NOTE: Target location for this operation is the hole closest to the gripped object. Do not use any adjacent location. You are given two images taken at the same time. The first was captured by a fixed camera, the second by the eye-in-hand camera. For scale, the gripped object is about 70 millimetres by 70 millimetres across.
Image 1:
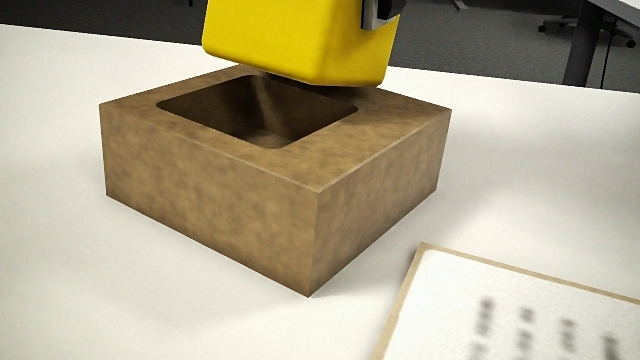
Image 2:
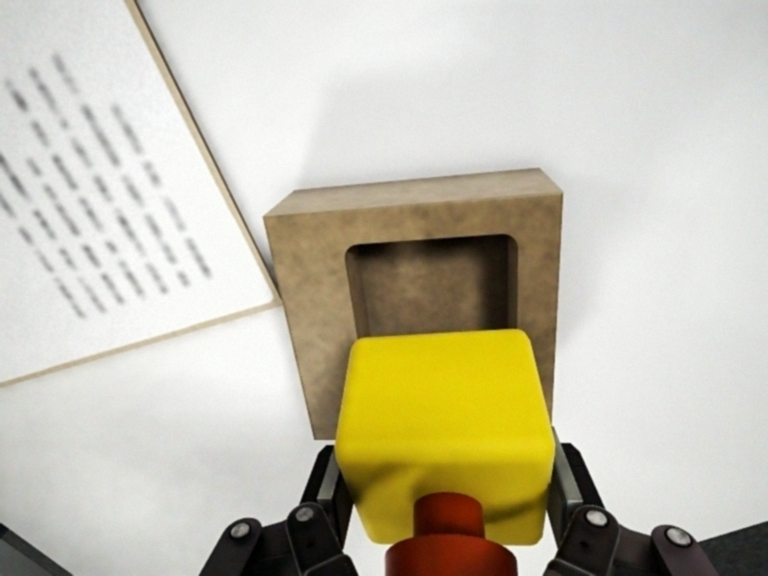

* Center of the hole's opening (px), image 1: (260, 106)
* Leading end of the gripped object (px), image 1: (294, 72)
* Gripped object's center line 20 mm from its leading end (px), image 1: (302, 31)
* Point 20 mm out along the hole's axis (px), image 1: (262, 65)
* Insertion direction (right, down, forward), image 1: [-0.09, 0.89, 0.46]
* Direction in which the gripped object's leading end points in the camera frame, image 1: [-0.21, 0.94, 0.25]
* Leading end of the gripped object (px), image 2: (442, 383)
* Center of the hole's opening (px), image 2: (433, 316)
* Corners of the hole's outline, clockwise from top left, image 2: (342, 245), (518, 232), (516, 380), (364, 384)
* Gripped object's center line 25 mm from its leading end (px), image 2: (444, 433)
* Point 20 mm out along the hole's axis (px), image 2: (433, 340)
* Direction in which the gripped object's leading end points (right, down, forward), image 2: [0.07, -0.63, 0.77]
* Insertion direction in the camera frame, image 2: [0.11, -0.43, 0.90]
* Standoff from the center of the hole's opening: 10.2 mm
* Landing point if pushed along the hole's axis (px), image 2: (442, 369)
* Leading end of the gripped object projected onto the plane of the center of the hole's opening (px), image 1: (292, 91)
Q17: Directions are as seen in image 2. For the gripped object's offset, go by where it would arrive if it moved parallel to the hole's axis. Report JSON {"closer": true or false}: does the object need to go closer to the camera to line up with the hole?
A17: {"closer": true}
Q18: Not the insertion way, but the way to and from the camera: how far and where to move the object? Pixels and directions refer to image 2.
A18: 28.2 mm closer to the camera
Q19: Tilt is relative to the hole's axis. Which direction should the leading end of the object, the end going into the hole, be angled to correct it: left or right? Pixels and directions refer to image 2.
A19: right
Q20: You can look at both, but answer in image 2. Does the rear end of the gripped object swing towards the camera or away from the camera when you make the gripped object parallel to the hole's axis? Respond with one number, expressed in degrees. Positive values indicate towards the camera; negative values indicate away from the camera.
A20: +14
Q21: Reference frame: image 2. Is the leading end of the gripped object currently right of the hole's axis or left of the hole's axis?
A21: Right
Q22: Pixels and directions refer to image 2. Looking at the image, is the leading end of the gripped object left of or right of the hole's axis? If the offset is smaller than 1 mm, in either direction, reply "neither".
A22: Right
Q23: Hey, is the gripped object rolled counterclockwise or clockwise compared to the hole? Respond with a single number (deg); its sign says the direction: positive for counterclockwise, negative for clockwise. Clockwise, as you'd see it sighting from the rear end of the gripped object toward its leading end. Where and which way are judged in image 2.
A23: +1
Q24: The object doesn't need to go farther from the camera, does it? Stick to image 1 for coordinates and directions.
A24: No, it doesn't.
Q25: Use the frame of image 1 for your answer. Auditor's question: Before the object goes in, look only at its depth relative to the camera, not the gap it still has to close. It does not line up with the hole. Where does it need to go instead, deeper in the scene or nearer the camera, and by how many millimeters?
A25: Nearer the camera, 24.1 mm
